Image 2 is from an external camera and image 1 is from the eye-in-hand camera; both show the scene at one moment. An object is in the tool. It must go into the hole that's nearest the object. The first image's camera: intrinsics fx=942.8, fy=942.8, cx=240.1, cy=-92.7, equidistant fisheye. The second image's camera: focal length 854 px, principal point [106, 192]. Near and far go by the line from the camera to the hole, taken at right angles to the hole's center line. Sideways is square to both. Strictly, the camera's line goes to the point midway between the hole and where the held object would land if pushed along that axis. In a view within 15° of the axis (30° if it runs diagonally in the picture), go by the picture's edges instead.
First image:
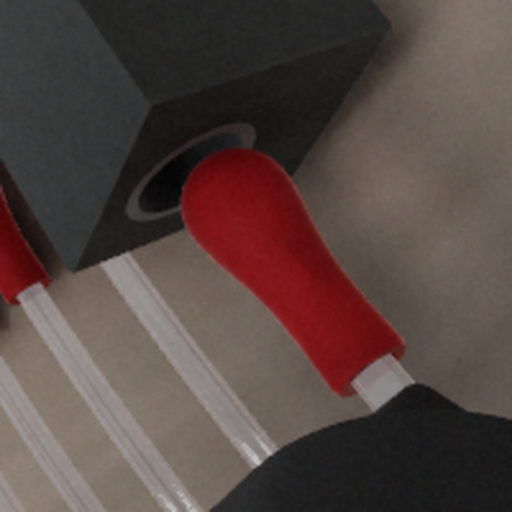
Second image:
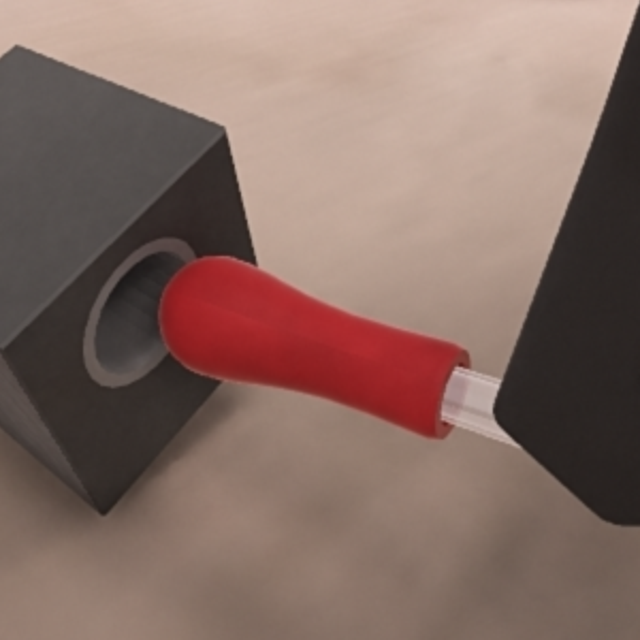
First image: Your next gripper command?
Swing the object's back end 10° farther from the camera, pivoting on its leading end. Shift the object 2.5 mm left and 2.8 mm farther from the camera. Then push it straight in.
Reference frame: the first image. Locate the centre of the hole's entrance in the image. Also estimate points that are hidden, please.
[192, 173]
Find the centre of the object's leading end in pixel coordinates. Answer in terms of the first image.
[208, 165]
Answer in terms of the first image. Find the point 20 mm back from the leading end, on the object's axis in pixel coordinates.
[290, 270]
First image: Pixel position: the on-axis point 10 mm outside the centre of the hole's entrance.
[232, 228]
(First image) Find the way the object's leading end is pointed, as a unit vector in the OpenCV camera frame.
[-0.54, -0.52, 0.66]
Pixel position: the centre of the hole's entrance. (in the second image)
[144, 313]
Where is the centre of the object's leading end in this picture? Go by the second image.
[170, 300]
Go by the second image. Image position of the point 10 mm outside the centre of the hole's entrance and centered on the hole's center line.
[201, 348]
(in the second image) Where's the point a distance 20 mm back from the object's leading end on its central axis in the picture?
[305, 345]
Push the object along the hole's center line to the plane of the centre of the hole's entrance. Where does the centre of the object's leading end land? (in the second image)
[163, 295]
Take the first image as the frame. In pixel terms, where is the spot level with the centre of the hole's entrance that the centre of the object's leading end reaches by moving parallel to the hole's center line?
[202, 157]
